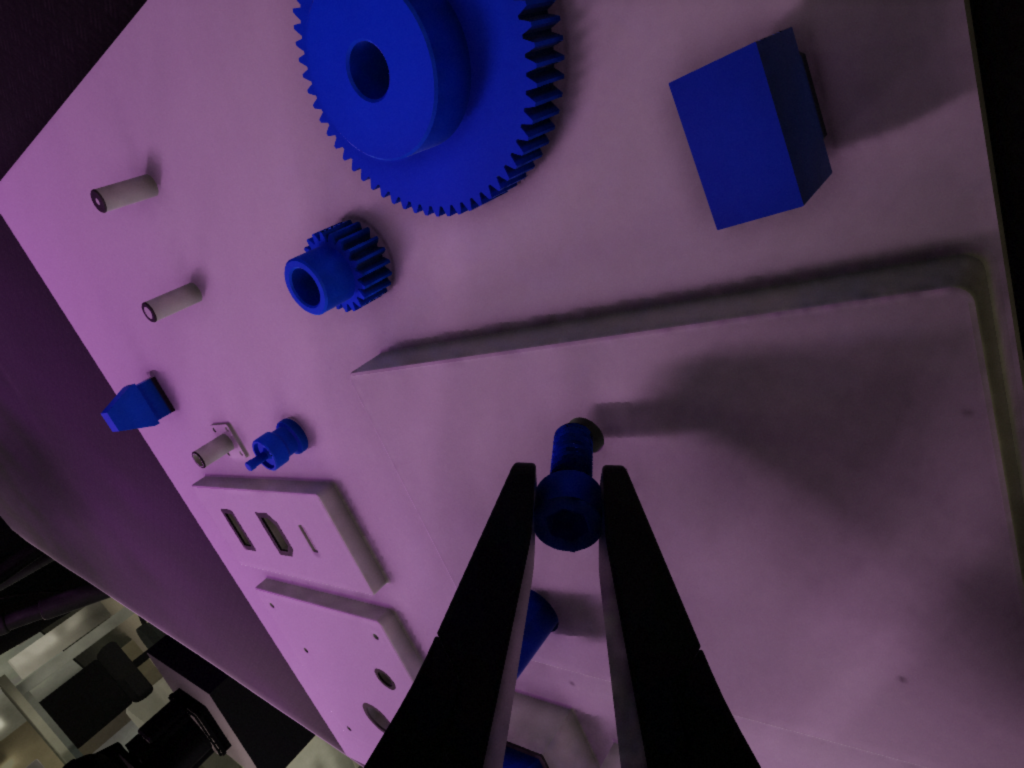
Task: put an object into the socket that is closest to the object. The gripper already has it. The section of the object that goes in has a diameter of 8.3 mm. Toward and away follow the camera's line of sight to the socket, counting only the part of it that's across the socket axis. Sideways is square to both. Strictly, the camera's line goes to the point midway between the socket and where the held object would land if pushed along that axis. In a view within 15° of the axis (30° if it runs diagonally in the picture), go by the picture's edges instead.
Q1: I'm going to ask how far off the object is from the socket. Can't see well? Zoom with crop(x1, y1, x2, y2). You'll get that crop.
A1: crop(410, 370, 600, 560)
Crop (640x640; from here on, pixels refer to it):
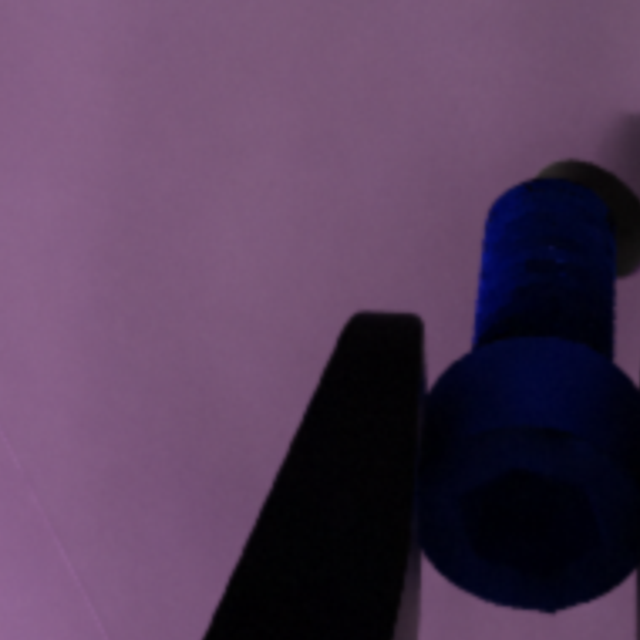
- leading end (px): (550, 227)
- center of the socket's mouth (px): (590, 220)
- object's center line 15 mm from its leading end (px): (537, 373)
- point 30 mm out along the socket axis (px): (332, 499)
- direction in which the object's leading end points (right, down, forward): [0.13, -0.49, 0.86]
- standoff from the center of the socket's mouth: 6 mm
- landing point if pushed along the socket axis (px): (594, 180)
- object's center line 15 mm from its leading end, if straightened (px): (421, 363)
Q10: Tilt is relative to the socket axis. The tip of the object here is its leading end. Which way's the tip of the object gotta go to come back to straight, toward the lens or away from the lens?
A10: Toward
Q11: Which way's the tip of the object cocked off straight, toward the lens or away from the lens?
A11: Away
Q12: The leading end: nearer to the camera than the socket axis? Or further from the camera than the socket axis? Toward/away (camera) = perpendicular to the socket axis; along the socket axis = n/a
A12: nearer
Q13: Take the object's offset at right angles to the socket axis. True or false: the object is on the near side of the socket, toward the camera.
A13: True
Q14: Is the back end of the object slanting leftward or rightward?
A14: It slants rightward.
